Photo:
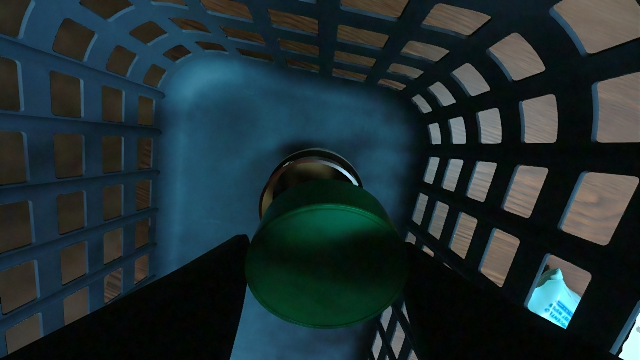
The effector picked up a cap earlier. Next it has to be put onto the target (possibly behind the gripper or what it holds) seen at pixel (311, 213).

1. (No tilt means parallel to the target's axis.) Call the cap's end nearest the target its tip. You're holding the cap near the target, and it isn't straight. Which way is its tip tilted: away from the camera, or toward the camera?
toward

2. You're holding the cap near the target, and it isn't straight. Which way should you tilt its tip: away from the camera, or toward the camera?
away

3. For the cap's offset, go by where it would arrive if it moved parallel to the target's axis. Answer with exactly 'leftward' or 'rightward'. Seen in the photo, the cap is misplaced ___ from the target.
rightward

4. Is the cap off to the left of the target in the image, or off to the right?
It's off to the right.

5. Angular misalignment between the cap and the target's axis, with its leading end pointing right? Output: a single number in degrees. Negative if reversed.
-3

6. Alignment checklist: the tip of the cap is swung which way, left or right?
left

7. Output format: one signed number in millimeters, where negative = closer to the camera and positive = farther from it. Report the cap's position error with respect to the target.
10.9

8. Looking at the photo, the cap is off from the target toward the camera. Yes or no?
No
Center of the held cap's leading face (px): (325, 239)
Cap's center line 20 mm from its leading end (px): (326, 270)
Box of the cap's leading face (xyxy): [259, 178, 390, 287]
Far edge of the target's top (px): (308, 261)
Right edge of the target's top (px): (366, 218)
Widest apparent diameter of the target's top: 108 px
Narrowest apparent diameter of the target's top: 101 px
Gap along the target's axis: 8.0 mm
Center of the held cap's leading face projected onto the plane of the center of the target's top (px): (325, 232)
